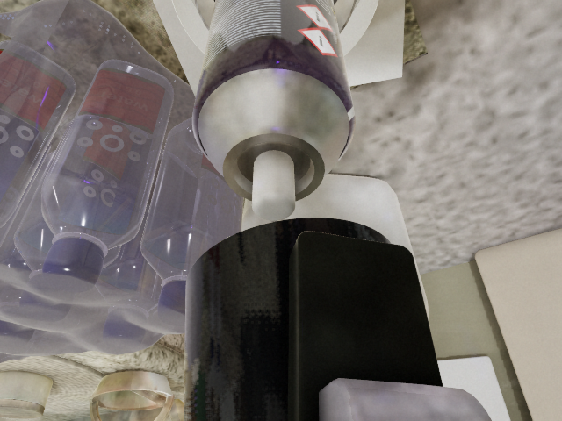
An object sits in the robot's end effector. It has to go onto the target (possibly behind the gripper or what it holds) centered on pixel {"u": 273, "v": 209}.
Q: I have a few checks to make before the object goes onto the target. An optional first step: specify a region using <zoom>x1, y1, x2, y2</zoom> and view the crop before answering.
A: <zoom>170, 130, 460, 420</zoom>
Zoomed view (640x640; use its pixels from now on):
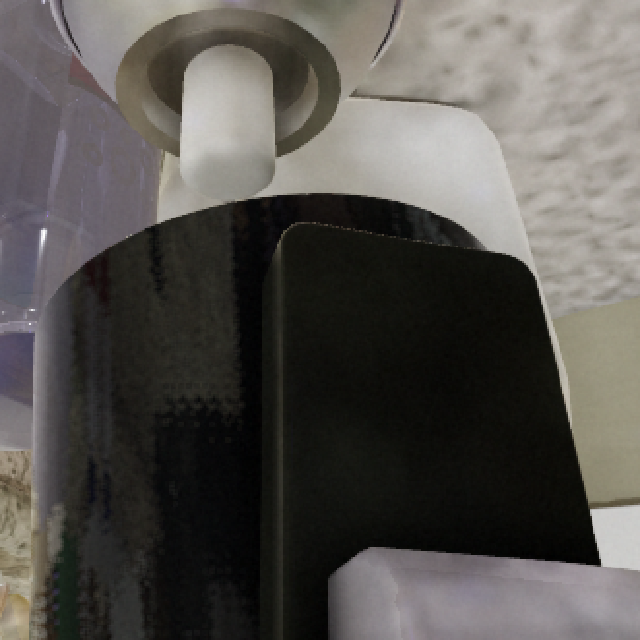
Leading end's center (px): (271, 337)
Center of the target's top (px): (228, 176)
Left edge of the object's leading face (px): (38, 363)
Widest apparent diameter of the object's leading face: 470 px
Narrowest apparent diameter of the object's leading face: 233 px
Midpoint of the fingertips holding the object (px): (305, 387)
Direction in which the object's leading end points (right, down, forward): [-0.12, -0.77, 0.63]
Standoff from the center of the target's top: 20 mm
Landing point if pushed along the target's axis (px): (266, 195)

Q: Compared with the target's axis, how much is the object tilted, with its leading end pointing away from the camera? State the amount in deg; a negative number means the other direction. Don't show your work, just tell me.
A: +1

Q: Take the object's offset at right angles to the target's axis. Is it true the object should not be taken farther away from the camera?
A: Yes
